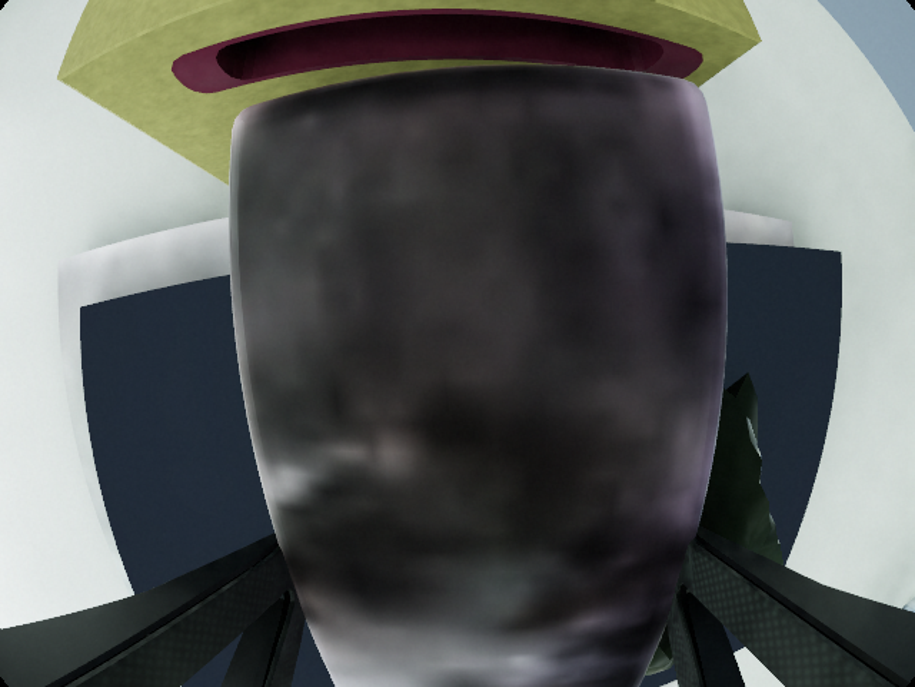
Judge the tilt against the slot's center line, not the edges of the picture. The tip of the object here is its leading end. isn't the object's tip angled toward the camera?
yes

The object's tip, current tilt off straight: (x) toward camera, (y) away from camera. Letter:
x

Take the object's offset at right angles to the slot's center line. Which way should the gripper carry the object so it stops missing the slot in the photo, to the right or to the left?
It should carry it to the left.

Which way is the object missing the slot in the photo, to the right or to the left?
It's missing it to the right.

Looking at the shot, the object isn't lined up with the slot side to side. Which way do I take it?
Left

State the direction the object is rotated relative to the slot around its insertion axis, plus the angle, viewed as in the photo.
counterclockwise, 9°

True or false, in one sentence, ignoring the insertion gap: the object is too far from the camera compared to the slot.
False, it is not too far from the camera.
